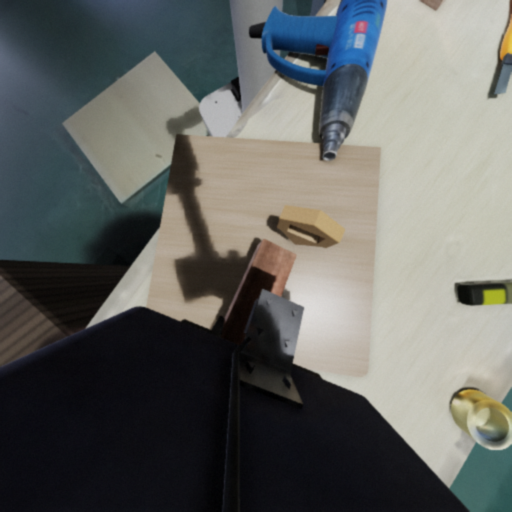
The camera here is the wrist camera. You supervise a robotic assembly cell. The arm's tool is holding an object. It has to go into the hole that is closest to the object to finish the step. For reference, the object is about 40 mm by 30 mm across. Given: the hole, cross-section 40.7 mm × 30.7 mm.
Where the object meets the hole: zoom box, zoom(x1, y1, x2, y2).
zoom(180, 190, 380, 390)
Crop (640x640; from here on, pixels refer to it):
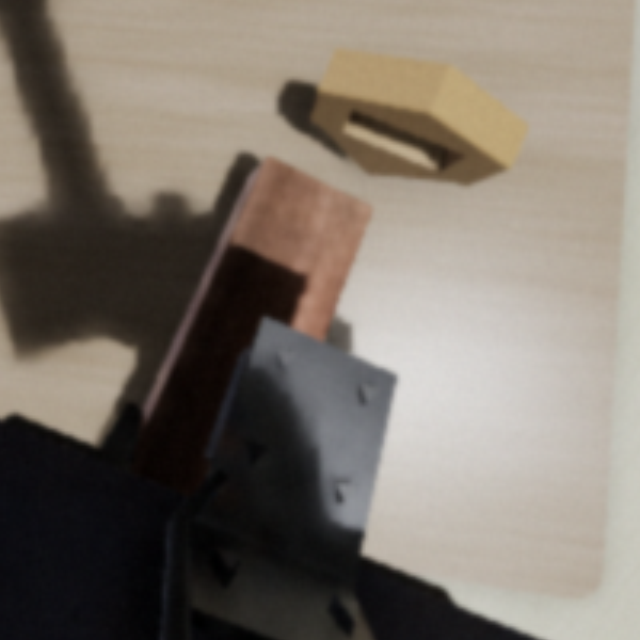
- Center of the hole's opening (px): (398, 142)
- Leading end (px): (307, 190)
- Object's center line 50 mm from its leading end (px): (252, 322)
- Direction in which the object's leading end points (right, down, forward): [0.40, -0.89, 0.24]
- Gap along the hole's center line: 30 mm
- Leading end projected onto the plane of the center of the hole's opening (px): (341, 113)
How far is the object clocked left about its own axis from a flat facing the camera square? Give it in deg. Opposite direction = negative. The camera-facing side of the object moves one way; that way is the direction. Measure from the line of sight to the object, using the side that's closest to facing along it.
-12.0
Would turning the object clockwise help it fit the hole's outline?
No.
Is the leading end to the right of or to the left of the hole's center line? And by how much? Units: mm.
Left, 23 mm
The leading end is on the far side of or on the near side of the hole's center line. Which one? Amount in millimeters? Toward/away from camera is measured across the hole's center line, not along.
Hard to tell from this view: somewhere between 10 mm to the near side and 7 mm to the far side. A closer look or another angle would help.
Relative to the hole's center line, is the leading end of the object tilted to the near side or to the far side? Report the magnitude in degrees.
Far side, 10.3°
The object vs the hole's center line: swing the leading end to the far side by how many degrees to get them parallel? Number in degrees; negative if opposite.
-10.3
